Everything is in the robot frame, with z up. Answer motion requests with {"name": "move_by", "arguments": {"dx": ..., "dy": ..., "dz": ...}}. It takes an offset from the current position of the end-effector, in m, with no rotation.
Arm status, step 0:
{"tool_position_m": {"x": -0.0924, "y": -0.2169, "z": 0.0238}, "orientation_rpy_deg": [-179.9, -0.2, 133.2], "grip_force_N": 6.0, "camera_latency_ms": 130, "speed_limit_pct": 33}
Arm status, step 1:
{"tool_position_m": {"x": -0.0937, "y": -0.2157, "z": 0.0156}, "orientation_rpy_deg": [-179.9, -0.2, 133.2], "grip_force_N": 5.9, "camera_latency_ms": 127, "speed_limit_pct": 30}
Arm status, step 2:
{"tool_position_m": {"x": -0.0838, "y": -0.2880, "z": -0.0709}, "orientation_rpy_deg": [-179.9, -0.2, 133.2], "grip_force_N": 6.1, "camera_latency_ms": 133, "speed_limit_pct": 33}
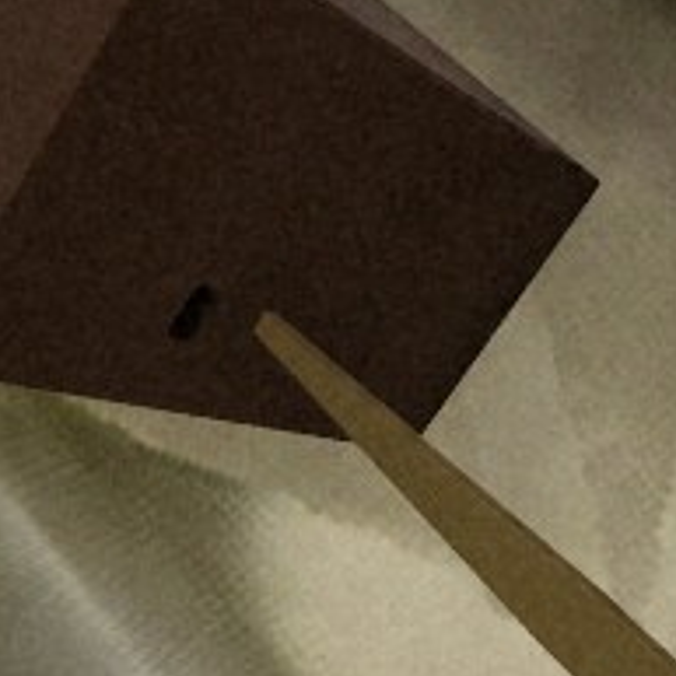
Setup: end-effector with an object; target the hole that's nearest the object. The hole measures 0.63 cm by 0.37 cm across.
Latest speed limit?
33%
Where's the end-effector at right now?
{"x": -0.0838, "y": -0.2880, "z": -0.0709}
